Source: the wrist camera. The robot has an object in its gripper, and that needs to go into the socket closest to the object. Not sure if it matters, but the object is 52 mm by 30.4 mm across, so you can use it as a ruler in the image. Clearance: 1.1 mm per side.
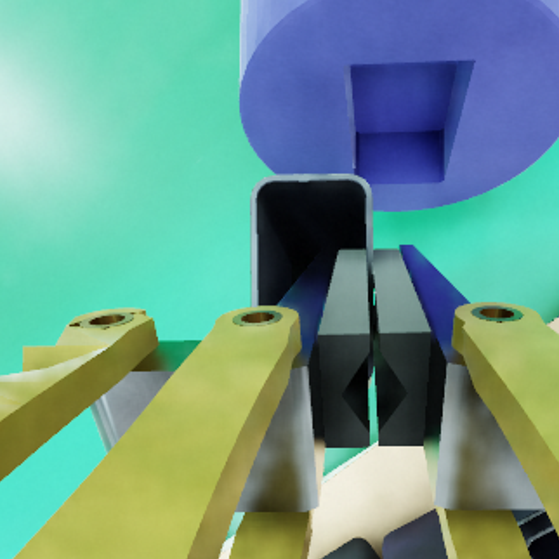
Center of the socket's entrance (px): (402, 135)
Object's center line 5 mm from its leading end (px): (321, 236)
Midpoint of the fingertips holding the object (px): (368, 287)
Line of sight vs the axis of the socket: 56°
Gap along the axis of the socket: 27 mm
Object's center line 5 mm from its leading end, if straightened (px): (321, 236)
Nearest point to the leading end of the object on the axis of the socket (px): (402, 221)
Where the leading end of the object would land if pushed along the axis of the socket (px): (322, 134)
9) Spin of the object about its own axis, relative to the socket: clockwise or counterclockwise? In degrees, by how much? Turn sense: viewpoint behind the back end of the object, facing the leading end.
Clockwise, 2°
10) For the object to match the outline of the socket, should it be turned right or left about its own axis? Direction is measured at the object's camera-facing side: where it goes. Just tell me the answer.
Left
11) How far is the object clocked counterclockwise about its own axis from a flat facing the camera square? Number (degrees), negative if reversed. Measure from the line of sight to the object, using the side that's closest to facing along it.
5
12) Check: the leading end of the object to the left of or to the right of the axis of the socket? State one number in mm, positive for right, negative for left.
-25
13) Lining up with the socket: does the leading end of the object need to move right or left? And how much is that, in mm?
Right, 25 mm
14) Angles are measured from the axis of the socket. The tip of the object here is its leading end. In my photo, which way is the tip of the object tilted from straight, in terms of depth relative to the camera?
Toward the camera
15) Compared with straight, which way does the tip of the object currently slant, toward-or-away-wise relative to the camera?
Toward the camera
